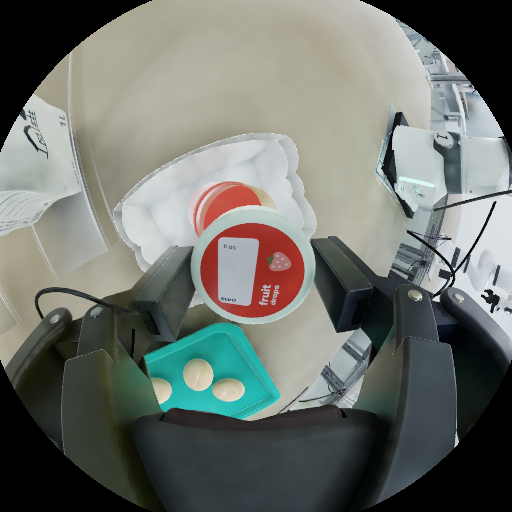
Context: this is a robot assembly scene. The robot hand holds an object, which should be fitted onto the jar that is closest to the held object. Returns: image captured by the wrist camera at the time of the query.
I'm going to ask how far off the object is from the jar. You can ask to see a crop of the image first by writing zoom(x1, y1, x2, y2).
zoom(130, 160, 320, 350)
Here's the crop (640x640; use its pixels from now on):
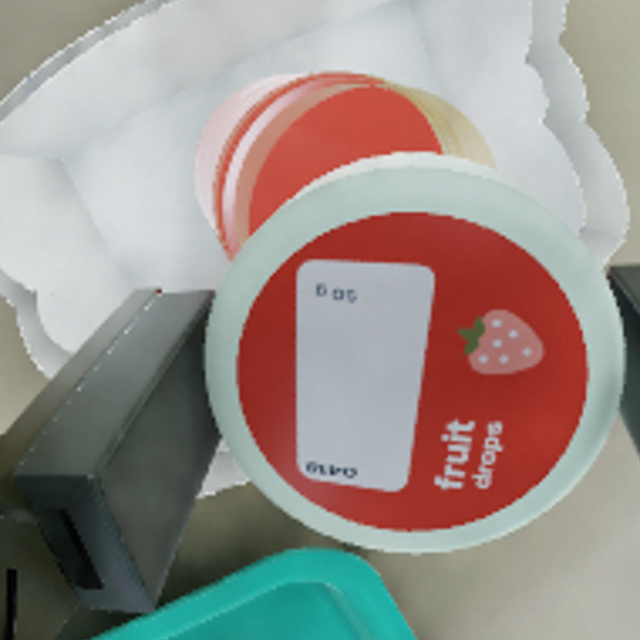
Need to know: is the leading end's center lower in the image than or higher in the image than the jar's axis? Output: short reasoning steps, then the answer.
Leading end at [415, 339], jar at [385, 222]
Gap along the axis ≈ 20.0 mm
Pushed straight on, it lands at [368, 298]
Its miss has a component of 73.4 px toward the bottom of the picture
Scale that way ≈ 5.52 px/mm
Offset = 73.4 / 5.52 = 13.3 mm
=> lower
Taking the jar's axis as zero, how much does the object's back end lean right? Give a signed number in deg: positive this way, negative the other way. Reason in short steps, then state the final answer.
Leading end at [415, 339]
10 mm back along its center line: [414, 366]
If it were straight, that would be at [445, 365]
The difference has a component of 28.3 px left
At about 6.79 px/mm, that's 28.3 / 6.79 = 4.2 mm
Its back end leans asin(4.2 / 10) = 25° that way, so its leading end points right
=> -25
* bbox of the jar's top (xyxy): [249, 84, 503, 350]
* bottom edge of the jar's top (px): [387, 349]
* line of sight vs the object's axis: 22 degrees
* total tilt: 25 degrees
